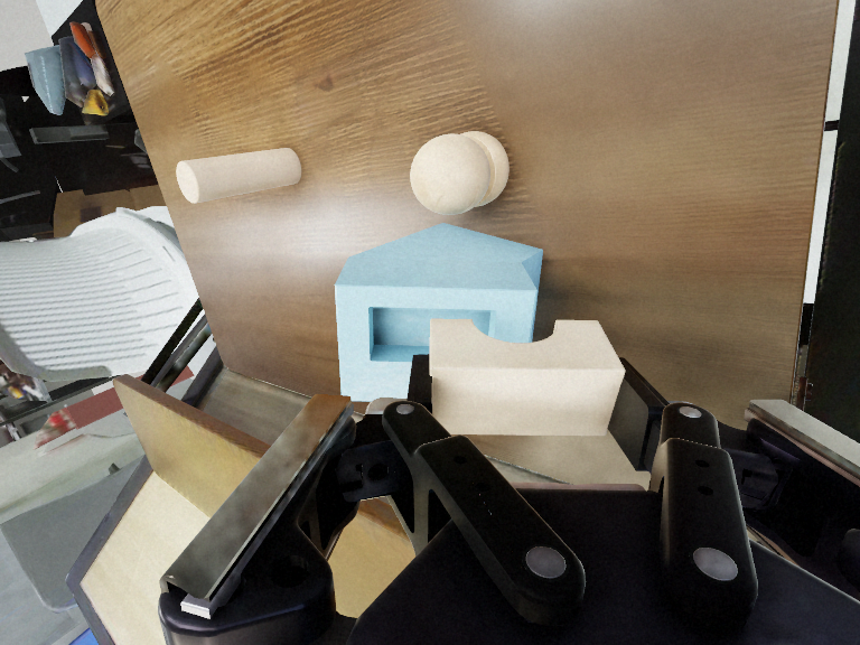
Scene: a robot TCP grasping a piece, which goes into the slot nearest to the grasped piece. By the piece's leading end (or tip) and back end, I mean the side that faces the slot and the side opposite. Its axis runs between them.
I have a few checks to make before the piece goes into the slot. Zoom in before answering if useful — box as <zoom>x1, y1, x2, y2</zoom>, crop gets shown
<zoom>320, 120, 730, 530</zoom>
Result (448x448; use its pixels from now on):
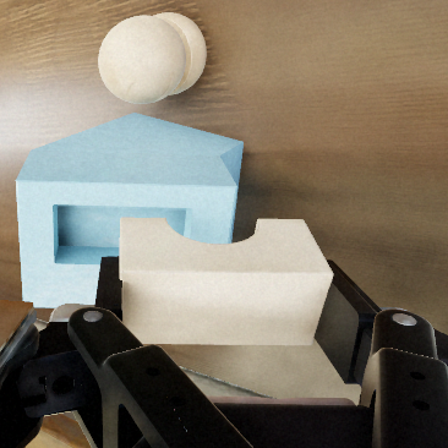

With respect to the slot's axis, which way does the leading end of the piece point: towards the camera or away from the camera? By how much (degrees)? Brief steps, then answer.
If it were straight, the piece would be seen about 31° from end-on
It's seen about 38° from end-on
Its back end leans 38 - 31 = 7° away from the camera, so its leading end points towards the camera
So: 7° towards

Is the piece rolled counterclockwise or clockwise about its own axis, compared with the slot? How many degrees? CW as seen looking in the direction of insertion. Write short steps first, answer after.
Across its leading end, its midline runs from (119, 251) to (295, 253)
Matched to the slot, that would run from (119, 250) to (294, 255)
So it's rolled about 1° counterclockwise
So: 1° counterclockwise

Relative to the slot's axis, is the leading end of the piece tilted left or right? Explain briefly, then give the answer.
Leading end at (207, 252)
20 mm back along its center line: (216, 290)
If it were straight, that would be at (217, 284)
The difference has a component of 2.0 px left
At about 3.23 px/mm, that's 2.0 / 3.23 = 0.6 mm
Its back end leans asin(0.6 / 20) = 2° that way, so its leading end points right
So: right

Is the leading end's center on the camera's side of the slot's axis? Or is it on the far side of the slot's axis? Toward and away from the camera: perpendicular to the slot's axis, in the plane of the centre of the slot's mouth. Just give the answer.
camera's side

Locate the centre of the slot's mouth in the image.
(121, 236)

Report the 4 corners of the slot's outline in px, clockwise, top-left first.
(52, 204), (193, 208), (186, 267), (54, 263)

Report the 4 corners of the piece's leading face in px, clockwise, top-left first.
(120, 216), (304, 218), (286, 286), (119, 284)

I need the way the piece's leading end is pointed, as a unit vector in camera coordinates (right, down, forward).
[0.00, -0.55, 0.84]

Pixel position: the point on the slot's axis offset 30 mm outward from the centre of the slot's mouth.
(122, 271)

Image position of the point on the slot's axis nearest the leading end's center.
(123, 299)
